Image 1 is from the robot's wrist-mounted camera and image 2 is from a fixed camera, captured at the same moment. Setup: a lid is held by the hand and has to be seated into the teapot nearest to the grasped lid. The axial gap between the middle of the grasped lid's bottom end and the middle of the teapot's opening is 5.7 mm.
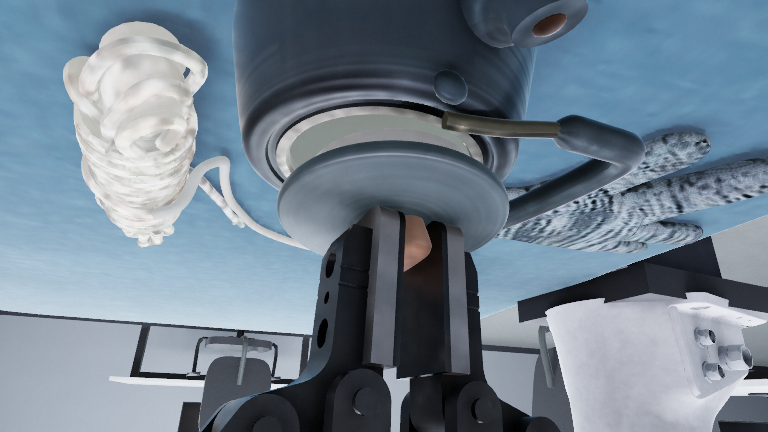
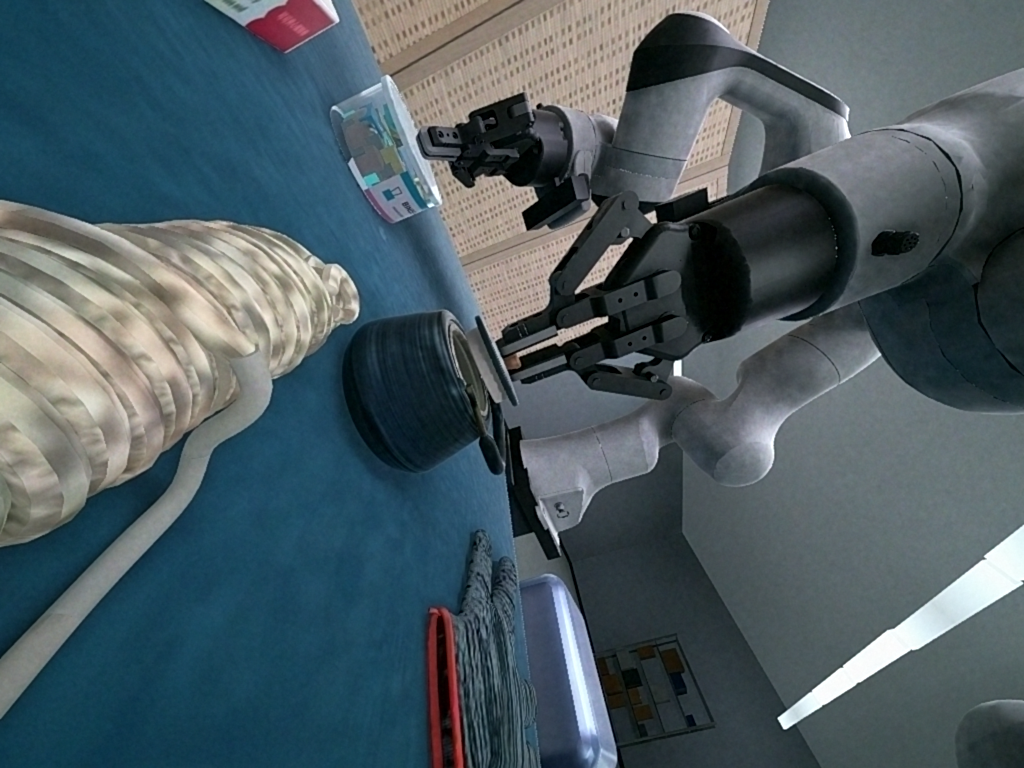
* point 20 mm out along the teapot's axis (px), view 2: (501, 359)
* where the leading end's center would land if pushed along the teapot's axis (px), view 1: (392, 166)
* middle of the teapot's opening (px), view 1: (379, 169)
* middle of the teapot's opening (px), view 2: (470, 369)
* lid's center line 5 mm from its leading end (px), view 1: (392, 198)
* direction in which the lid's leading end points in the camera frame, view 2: [-0.92, 0.40, 0.00]
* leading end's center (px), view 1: (392, 184)
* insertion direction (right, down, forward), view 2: [-0.94, 0.32, 0.09]
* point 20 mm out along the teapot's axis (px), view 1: (376, 233)
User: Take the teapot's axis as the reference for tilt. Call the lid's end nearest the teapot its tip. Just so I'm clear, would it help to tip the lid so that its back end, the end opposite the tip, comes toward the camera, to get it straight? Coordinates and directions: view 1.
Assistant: No
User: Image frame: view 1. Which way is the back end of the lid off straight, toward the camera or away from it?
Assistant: Toward the camera, by 7.1°.
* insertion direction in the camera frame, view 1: [0.03, -0.92, 0.39]
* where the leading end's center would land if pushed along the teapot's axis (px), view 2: (472, 371)
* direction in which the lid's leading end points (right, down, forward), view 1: [0.01, -0.86, 0.50]
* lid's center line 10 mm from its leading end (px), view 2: (495, 361)
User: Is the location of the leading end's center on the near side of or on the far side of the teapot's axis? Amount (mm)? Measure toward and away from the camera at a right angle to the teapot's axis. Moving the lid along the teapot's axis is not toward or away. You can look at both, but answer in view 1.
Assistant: 2 mm to the near side
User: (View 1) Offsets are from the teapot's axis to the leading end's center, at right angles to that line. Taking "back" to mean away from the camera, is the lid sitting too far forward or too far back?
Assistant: too far forward
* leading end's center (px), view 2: (481, 368)
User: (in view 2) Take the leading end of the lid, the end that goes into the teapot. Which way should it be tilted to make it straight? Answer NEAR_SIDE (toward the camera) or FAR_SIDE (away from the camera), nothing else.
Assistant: FAR_SIDE
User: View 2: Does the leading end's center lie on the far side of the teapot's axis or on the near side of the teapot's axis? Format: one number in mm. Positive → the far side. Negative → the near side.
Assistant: 4
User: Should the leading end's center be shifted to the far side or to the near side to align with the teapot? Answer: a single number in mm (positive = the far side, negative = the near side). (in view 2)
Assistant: -4
